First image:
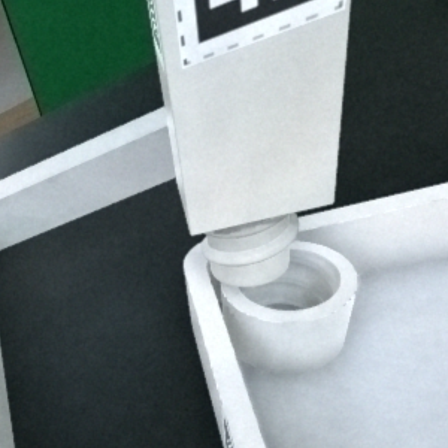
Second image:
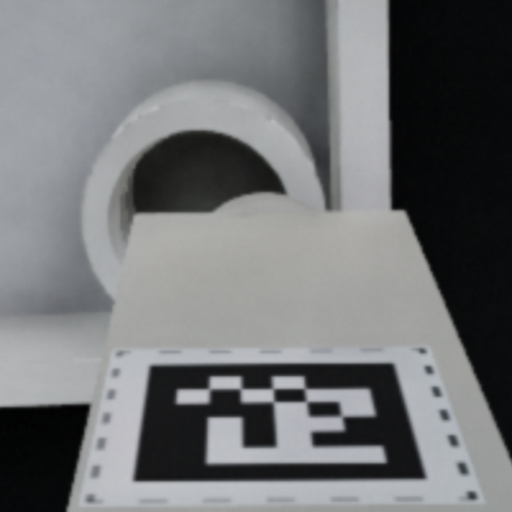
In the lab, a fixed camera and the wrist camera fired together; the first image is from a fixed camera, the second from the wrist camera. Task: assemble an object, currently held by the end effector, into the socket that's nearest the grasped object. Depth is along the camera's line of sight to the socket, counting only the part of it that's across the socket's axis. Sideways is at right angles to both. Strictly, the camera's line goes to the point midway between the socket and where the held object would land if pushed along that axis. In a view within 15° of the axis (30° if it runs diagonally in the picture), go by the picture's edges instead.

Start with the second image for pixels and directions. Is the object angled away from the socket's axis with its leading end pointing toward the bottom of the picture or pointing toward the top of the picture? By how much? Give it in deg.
6° up

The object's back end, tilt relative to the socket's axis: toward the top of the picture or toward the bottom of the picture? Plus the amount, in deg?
6° down

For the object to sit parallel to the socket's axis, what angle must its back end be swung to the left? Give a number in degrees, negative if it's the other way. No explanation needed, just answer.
1

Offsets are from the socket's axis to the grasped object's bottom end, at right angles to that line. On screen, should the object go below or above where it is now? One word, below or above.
above

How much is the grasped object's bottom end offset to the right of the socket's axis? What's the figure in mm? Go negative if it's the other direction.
9
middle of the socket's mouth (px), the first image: [286, 278]
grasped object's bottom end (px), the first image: [248, 267]
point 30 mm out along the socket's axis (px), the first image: [293, 191]
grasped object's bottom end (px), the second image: [264, 263]
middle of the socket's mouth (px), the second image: [199, 222]
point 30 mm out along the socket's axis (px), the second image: [189, 276]
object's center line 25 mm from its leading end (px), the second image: [269, 334]
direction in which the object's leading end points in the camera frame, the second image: [0.01, -0.40, 0.91]
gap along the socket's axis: 2 mm
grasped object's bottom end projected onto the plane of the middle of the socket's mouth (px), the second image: [263, 260]
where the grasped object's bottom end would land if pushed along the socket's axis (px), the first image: [248, 271]

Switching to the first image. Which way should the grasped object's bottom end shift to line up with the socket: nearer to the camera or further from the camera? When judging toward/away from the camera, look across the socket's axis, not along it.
nearer

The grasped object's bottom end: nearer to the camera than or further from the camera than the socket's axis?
further
